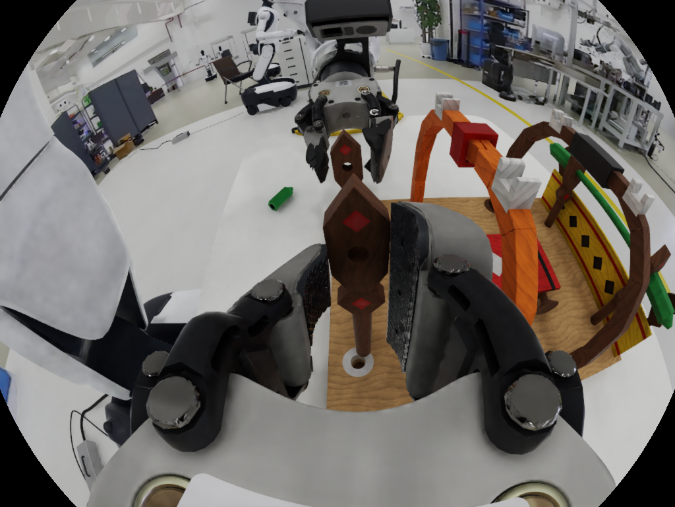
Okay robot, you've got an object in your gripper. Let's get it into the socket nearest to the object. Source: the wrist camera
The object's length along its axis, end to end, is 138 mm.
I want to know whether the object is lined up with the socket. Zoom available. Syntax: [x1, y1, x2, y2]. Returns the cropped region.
[300, 300, 400, 400]
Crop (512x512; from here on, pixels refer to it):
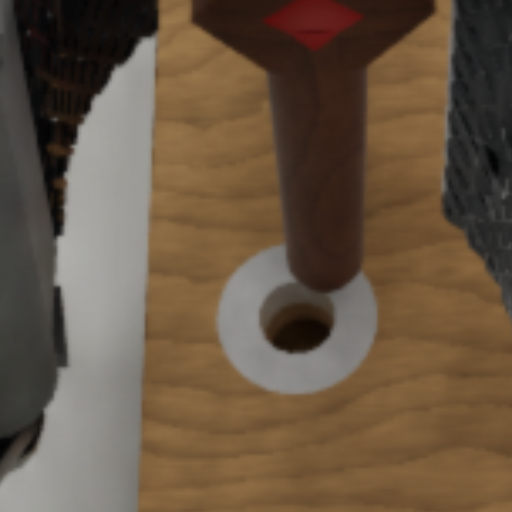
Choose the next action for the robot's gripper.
Tilt the object's top 6° toward the bottom of the picture, pivoting on its bottom. Move the object 4.7 mm to the left and 5.8 mm toward the bottom of the picture. Then guide it straight in.
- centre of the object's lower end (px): (325, 266)
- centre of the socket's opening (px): (297, 317)
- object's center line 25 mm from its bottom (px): (322, 193)
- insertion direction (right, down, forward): [0.13, 0.62, 0.77]
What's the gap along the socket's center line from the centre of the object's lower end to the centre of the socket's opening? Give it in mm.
Unclear when looking along the axis: probably 0 to 18 mm. A look from the side would settle it.
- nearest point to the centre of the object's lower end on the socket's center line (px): (294, 305)
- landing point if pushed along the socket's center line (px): (327, 279)
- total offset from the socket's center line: 7.5 mm
